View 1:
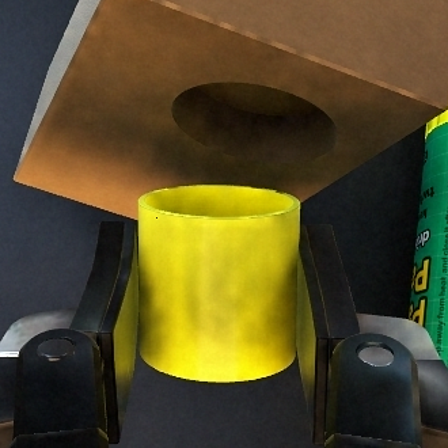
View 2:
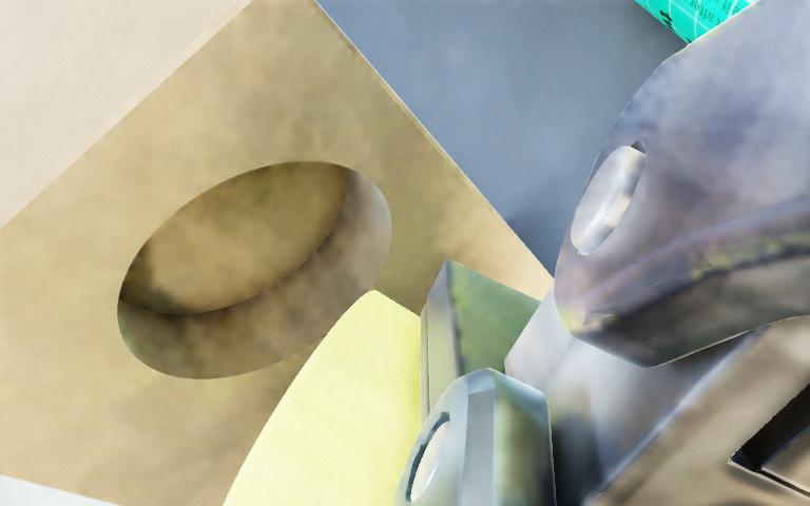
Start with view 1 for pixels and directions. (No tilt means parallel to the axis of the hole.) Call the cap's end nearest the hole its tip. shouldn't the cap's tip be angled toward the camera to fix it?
no
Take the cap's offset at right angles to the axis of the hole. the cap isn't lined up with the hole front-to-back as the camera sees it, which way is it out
forward, toward the camera
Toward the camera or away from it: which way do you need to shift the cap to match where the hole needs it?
Away
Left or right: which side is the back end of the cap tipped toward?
Right
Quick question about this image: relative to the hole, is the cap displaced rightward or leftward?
It's displaced leftward.
